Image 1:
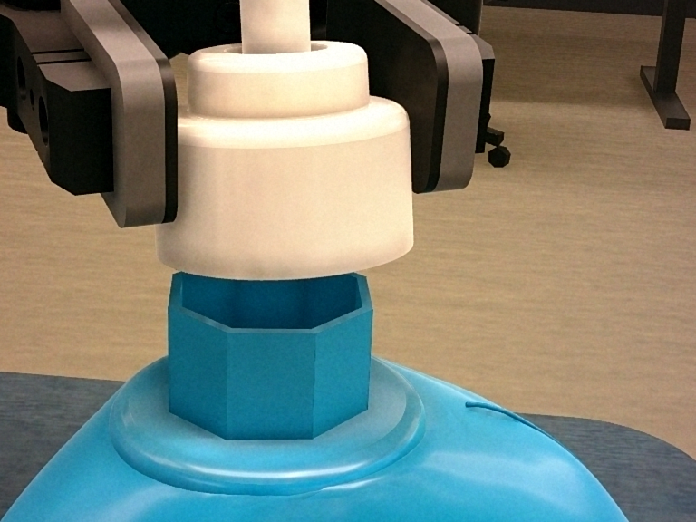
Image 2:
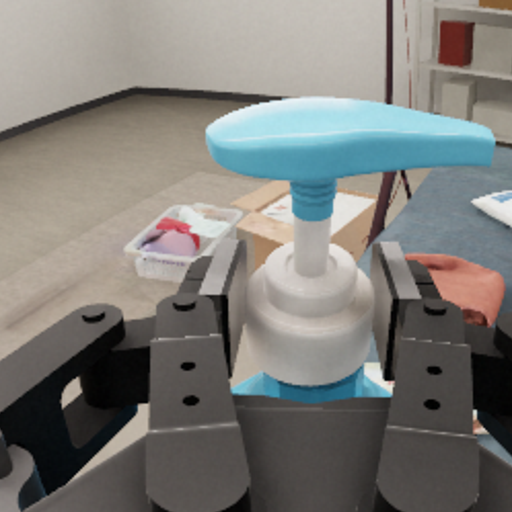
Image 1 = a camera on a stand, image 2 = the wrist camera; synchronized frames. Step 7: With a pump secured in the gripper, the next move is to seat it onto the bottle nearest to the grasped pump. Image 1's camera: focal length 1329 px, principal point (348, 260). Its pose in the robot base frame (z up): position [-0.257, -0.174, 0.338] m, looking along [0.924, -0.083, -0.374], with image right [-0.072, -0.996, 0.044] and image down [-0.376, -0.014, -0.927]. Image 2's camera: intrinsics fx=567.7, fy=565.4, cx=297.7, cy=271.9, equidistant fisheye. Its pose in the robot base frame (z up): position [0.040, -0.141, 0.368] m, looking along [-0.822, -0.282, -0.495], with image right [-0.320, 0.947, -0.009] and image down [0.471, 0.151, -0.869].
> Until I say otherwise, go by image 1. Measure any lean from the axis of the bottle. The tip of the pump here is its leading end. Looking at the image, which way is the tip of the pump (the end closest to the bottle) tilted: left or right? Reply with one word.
right
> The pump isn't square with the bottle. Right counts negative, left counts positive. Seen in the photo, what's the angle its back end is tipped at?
4°
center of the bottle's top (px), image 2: (314, 359)
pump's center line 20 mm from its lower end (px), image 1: (278, 101)
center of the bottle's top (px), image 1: (270, 290)
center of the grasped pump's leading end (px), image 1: (285, 245)
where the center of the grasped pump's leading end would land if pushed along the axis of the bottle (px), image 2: (308, 357)
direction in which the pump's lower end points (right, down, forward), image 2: [-0.01, 0.79, 0.61]
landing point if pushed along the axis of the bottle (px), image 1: (283, 291)
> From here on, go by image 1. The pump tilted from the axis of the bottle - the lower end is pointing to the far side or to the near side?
near side
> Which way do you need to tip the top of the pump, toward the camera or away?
toward
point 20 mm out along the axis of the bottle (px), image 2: (314, 301)
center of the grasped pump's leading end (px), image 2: (308, 339)
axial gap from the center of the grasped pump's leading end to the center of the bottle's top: 7 mm
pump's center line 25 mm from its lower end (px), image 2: (310, 270)
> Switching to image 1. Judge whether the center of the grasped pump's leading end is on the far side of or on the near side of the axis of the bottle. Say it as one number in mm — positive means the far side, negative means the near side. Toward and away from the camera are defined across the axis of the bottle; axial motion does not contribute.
0
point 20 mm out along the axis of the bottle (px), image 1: (273, 154)
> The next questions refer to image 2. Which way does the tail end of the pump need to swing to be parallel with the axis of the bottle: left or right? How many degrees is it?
1 degree left
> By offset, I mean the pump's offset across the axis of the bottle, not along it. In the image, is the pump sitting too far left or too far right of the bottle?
Left
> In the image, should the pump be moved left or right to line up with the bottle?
Right
